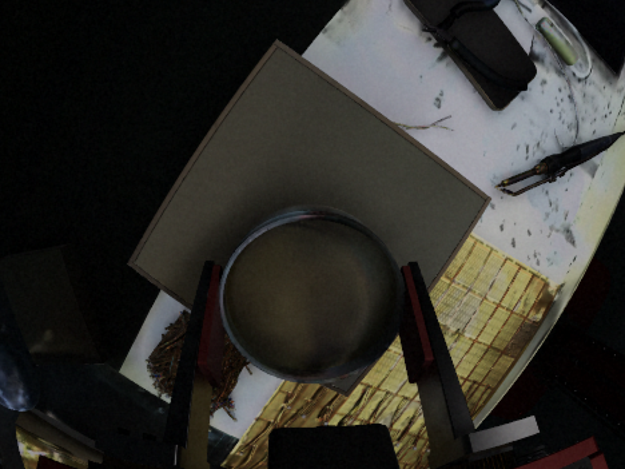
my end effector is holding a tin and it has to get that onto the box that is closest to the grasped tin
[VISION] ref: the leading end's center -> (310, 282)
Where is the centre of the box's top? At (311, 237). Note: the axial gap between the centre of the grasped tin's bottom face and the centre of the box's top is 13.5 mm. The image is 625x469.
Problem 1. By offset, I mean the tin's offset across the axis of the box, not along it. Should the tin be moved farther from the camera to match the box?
No
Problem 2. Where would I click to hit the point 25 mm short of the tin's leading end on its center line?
(312, 304)
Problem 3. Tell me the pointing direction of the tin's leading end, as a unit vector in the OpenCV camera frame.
[-0.13, 0.00, 0.99]
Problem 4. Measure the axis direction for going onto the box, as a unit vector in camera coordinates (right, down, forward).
[-0.15, 0.01, 0.99]
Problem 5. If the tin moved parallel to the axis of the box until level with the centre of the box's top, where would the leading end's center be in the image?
(308, 272)
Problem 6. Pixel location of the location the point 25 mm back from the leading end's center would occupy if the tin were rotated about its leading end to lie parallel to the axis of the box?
(313, 303)
